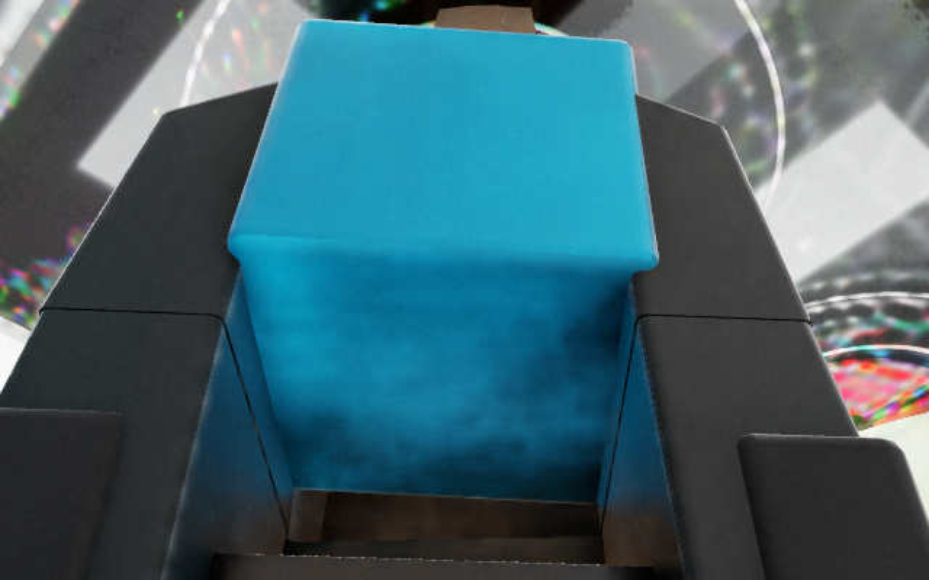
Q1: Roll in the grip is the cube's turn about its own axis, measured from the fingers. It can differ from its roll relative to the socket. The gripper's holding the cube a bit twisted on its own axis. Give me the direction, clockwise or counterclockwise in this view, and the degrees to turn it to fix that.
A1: Counterclockwise, 3°
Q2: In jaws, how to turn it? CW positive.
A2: -3°
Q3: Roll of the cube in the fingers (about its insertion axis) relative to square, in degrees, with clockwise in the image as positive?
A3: 3°
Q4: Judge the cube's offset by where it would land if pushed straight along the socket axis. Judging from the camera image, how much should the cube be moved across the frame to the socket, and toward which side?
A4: 2 mm toward the right
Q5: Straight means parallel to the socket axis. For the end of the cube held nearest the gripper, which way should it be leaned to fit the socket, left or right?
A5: left
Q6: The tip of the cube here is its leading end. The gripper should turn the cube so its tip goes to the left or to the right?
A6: So the tip goes to the right.
